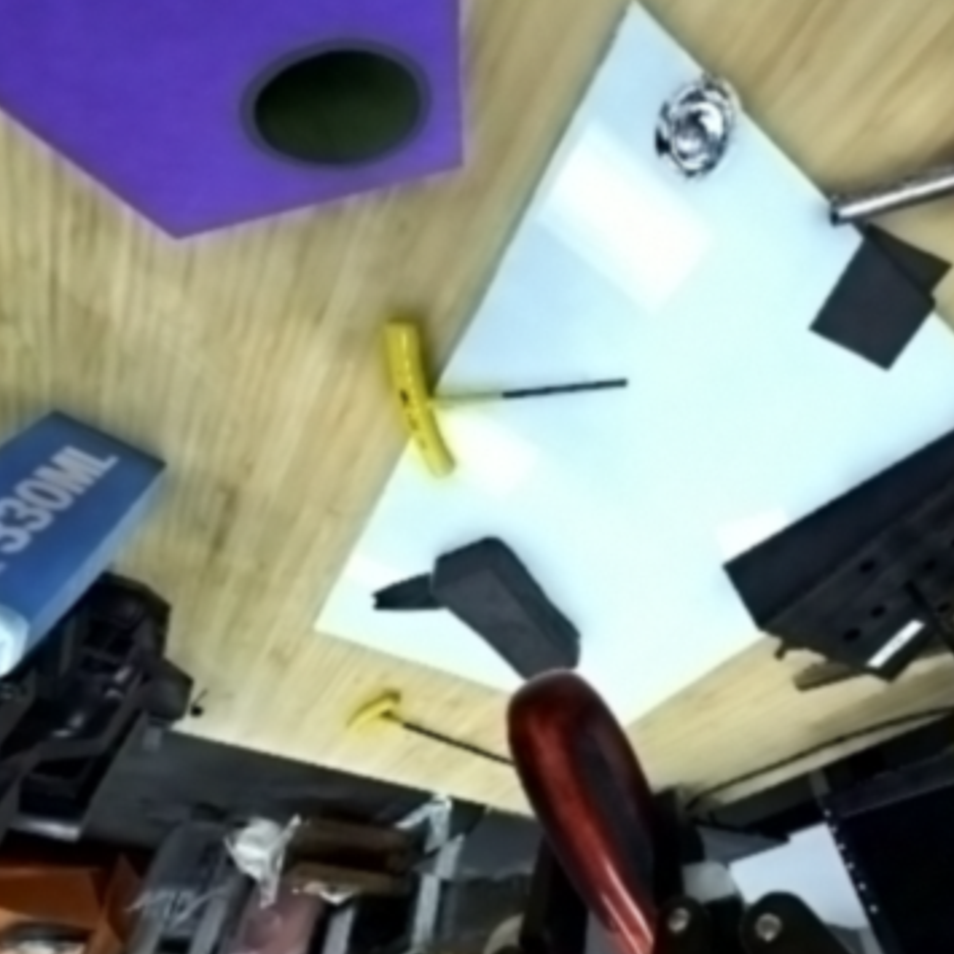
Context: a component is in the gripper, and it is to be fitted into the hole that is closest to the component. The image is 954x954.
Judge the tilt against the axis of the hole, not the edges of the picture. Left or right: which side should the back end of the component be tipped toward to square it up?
Left
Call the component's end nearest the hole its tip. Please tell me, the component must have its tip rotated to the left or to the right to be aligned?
To the right.
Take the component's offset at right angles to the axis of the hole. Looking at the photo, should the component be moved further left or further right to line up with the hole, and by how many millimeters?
Further right, 3 mm
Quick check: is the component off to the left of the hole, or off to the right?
It's off to the left.
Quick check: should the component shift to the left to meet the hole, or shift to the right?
It should shift to the right.
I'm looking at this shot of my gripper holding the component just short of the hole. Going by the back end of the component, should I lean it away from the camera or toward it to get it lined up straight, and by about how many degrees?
Away from the camera, 10°
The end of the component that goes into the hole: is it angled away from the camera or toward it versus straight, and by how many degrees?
Away from the camera, 10°
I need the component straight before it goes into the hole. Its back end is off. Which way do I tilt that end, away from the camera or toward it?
Away from the camera.
